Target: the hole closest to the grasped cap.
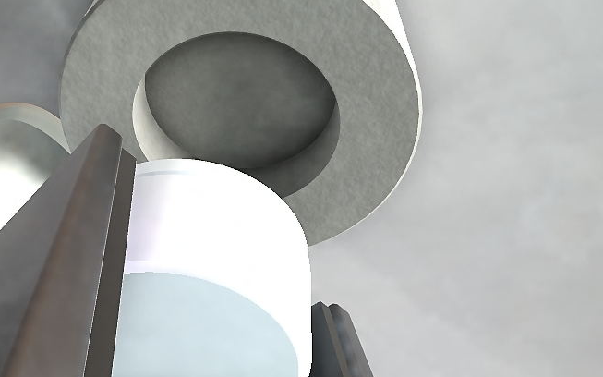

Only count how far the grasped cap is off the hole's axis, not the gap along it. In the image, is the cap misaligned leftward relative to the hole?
Yes

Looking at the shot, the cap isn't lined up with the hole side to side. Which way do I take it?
Right

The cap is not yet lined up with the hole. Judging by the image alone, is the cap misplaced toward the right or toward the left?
Toward the left

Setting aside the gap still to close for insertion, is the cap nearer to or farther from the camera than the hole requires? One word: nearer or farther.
farther

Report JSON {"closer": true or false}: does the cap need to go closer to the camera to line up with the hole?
{"closer": true}
